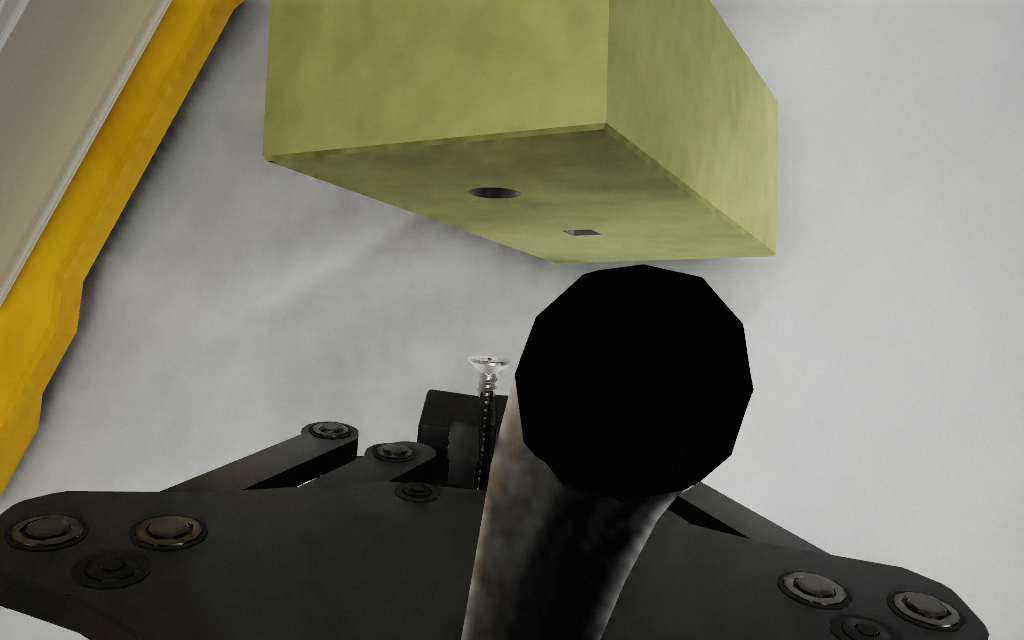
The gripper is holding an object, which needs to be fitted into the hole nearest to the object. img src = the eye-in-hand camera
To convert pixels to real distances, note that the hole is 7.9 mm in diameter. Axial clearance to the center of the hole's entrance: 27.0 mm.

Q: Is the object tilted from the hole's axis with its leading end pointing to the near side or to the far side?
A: near side
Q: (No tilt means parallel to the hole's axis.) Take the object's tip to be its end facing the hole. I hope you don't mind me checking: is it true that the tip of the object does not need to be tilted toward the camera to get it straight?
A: Yes
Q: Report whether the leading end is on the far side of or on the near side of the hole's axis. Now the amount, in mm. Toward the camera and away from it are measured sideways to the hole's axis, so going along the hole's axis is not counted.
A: near side, 2.2 mm
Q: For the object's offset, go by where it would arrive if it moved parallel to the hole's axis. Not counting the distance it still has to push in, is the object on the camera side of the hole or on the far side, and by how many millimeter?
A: On the camera side, 2.2 mm.
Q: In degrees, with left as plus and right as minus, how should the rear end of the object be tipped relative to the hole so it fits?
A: -4°
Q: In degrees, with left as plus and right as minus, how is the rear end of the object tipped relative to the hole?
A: +4°
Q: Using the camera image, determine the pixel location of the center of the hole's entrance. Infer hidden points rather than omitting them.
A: (494, 193)
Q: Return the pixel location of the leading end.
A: (489, 359)
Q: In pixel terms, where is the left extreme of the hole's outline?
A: (469, 192)
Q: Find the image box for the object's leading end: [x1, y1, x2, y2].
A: [468, 355, 510, 362]
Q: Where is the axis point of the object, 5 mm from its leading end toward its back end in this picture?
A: (486, 390)
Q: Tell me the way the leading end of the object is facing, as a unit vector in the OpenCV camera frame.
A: [0.10, -0.99, -0.09]
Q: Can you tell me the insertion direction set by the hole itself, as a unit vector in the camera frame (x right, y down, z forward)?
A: [0.03, -1.00, 0.08]
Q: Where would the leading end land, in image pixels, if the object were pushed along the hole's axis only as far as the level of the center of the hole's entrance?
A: (495, 190)
